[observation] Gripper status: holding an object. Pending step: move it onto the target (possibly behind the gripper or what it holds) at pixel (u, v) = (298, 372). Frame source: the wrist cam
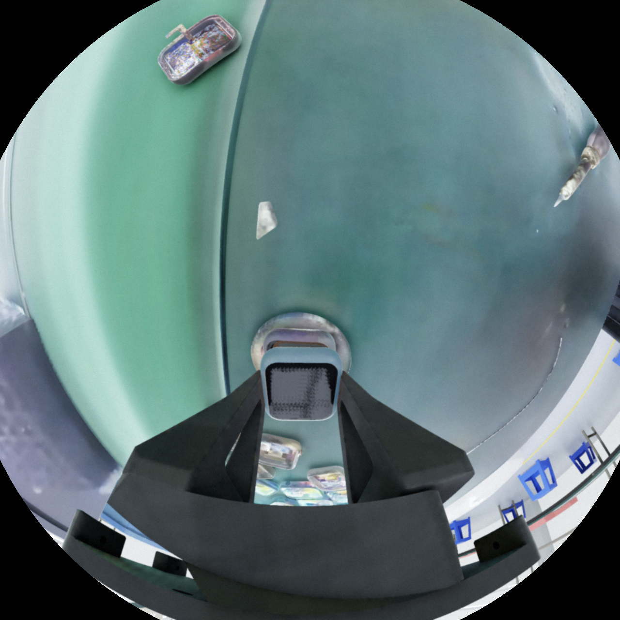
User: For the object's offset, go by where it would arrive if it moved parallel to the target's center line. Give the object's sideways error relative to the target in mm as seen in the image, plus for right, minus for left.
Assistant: +2 mm
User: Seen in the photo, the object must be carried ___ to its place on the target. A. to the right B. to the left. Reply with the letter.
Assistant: B
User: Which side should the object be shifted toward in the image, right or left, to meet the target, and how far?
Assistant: Left, 2 mm
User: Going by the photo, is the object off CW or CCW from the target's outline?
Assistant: It's off 2.5° CW.
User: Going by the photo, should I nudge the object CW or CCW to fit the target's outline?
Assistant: Nudge it 2.5° CCW.
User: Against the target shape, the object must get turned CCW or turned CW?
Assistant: CCW
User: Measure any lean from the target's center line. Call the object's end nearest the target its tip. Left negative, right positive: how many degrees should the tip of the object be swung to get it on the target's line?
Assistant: 7.7°
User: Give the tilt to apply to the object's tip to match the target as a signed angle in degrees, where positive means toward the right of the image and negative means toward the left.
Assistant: +7.7°
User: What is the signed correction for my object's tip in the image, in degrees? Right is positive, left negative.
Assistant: 7.7°
